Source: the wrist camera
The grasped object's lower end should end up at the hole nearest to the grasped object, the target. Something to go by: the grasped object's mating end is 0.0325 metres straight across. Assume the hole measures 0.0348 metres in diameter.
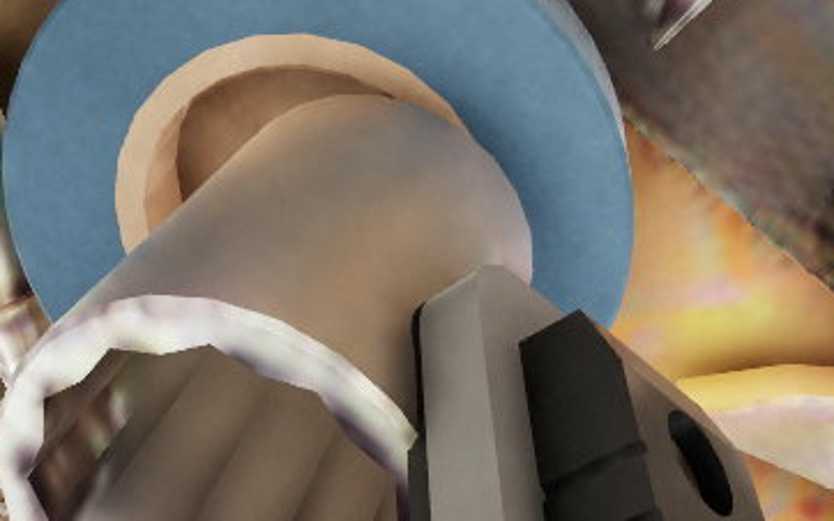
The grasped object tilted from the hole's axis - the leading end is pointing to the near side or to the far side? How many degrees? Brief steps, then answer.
Leading end at (372,243)
30 mm back along its center line: (267,429)
If it were straight, that would be at (309,433)
The difference has a component of 14.3 px to the far side
At about 10.71 px/mm, that's 14.3 / 10.71 = 1.3 mm
Its rear end leans asin(1.3 / 30) = 2° that way, so its leading end points to the near side
Answer: near side, 2 degrees
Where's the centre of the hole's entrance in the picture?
(302,221)
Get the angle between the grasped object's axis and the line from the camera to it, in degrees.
32 degrees
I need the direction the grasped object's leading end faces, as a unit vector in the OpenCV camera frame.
[0.28, -0.32, 0.91]
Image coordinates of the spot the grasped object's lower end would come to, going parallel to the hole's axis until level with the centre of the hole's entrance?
(378,226)
